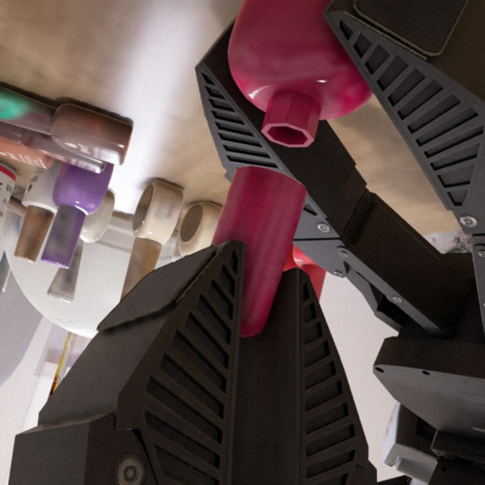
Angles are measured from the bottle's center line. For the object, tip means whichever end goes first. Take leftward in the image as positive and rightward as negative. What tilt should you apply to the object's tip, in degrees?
4°
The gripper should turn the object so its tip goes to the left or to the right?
So the tip goes to the left.
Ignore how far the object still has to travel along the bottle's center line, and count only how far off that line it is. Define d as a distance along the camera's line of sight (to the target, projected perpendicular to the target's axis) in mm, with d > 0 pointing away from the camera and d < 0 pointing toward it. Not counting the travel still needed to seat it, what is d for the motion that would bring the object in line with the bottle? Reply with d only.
6.2
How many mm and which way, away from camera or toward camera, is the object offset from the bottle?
6.2 mm toward the camera.
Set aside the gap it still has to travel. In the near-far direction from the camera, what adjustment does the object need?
Move it farther from the camera.
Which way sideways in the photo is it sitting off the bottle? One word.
left
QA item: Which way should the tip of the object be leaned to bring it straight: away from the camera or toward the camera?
The tip should be leaned 4° away from the camera.
